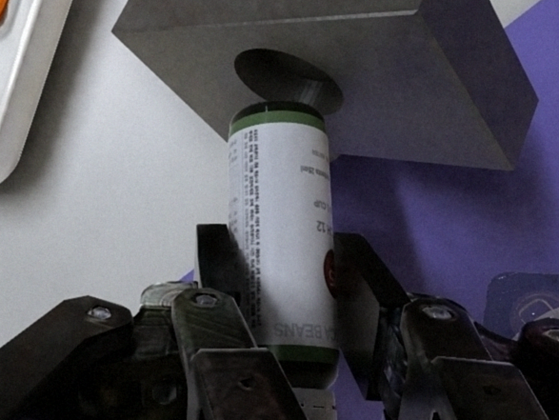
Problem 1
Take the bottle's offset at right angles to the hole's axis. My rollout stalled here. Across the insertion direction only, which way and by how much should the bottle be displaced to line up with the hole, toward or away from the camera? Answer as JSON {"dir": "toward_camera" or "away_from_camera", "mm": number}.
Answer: {"dir": "toward_camera", "mm": 6}

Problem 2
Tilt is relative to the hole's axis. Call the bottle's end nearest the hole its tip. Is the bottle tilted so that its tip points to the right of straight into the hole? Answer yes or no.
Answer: no

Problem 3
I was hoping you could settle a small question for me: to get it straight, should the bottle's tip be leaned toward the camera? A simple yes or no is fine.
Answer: Yes
